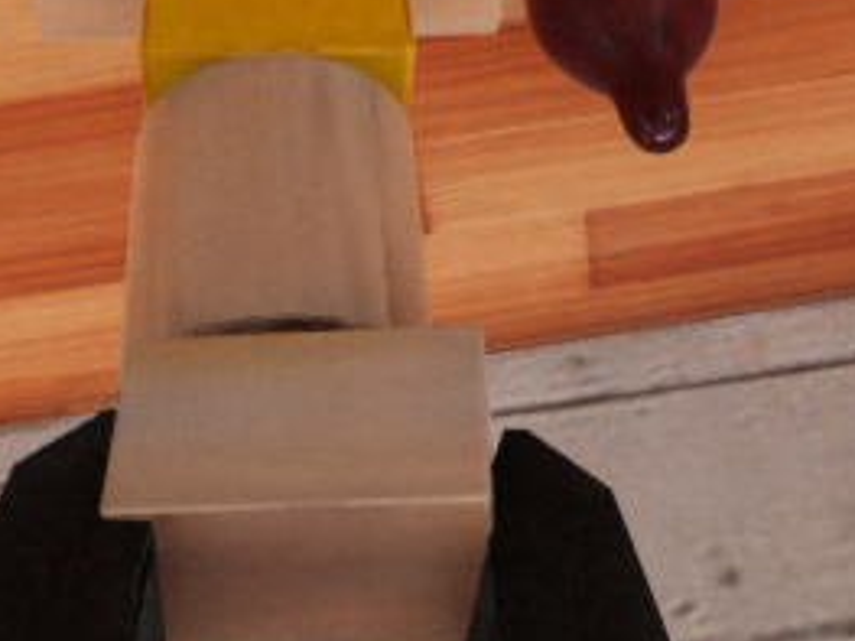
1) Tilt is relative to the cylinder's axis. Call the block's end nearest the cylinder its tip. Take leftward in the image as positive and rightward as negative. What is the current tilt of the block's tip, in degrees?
-5°
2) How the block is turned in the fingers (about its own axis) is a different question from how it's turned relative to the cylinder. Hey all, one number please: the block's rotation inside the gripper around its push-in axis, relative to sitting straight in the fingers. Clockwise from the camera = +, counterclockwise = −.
-9°
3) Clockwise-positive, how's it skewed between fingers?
-9°
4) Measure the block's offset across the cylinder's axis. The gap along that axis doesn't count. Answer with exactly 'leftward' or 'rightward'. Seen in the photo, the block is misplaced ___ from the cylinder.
rightward
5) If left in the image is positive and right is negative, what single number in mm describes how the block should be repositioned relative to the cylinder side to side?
+4.2 mm
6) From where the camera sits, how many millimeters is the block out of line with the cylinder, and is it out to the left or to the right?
4.2 mm, to the right
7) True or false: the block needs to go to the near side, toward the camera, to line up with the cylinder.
False
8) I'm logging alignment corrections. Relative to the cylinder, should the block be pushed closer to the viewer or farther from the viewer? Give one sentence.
It should be pushed farther from the viewer.
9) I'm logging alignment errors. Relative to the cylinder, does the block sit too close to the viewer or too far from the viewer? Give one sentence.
It sits too close to the viewer.
